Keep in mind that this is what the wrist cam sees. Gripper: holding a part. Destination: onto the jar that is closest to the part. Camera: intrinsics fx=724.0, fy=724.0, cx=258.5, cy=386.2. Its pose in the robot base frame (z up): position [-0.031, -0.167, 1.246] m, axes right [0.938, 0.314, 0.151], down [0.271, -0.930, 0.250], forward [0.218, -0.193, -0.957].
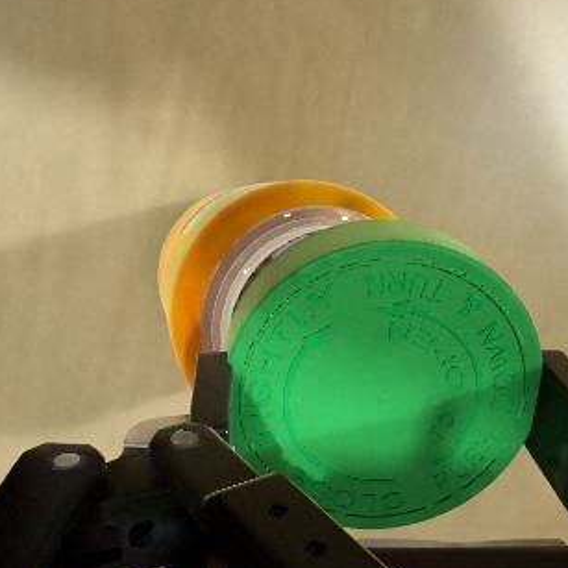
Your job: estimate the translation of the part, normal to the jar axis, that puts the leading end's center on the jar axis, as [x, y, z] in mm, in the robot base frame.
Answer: [0.0, 0.1, 0.0]
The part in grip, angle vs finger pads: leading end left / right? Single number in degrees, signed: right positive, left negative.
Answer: 0
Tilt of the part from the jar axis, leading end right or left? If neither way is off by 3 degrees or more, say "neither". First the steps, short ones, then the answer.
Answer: Leading end at (369, 365)
10 mm back along its center line: (376, 382)
If it were straight, that would be at (382, 375)
The difference has a component of 5.4 px left
At about 4.25 px/mm, that's 5.4 / 4.25 = 1.3 mm
Its tail end leans asin(1.3 / 10) = 7° that way, so its leading end points right
Answer: Right
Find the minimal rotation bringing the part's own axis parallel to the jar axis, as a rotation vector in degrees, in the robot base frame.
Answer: [-12, 4, 0]
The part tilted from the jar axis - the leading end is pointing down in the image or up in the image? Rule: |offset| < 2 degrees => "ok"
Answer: Up
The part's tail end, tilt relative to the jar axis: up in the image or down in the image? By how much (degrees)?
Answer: Down, 10 degrees
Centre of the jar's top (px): (337, 341)
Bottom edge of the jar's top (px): (334, 446)
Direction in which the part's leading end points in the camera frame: [-0.02, -0.42, 0.91]
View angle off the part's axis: 25 degrees
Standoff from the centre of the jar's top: 30.1 mm
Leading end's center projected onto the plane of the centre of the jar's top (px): (337, 341)
